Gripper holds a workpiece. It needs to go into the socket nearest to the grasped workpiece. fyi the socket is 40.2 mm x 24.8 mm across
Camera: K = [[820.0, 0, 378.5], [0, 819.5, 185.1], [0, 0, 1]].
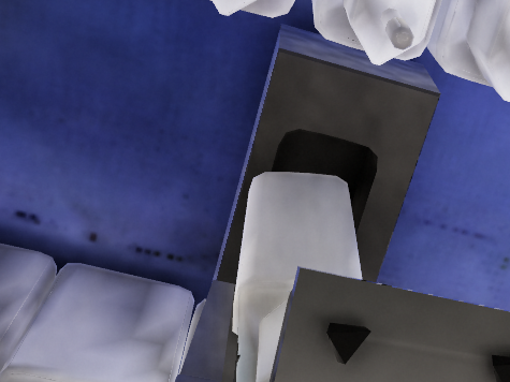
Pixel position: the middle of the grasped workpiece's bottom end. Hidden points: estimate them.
[296, 245]
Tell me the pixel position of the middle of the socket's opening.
[312, 211]
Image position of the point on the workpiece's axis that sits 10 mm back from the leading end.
[296, 264]
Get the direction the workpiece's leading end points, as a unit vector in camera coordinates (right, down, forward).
[-0.09, -0.38, 0.92]
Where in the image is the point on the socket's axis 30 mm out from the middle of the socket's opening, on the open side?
[314, 266]
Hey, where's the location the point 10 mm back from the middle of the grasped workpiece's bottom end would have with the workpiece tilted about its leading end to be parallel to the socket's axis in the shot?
[296, 263]
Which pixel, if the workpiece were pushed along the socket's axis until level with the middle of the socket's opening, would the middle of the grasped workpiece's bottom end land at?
[296, 240]
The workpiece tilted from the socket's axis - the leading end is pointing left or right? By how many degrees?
0°
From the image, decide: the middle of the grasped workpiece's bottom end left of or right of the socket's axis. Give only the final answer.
Left
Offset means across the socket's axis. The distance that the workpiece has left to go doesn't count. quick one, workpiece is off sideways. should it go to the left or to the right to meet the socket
to the right
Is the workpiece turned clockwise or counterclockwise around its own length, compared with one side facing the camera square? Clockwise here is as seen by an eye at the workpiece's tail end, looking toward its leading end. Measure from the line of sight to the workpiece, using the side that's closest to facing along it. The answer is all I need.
Clockwise
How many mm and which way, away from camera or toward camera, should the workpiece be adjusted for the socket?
7.9 mm toward the camera.
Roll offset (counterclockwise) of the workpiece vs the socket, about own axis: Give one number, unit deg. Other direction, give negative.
12
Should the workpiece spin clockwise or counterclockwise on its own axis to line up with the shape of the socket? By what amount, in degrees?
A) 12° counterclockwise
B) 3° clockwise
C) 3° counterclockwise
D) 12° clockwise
D
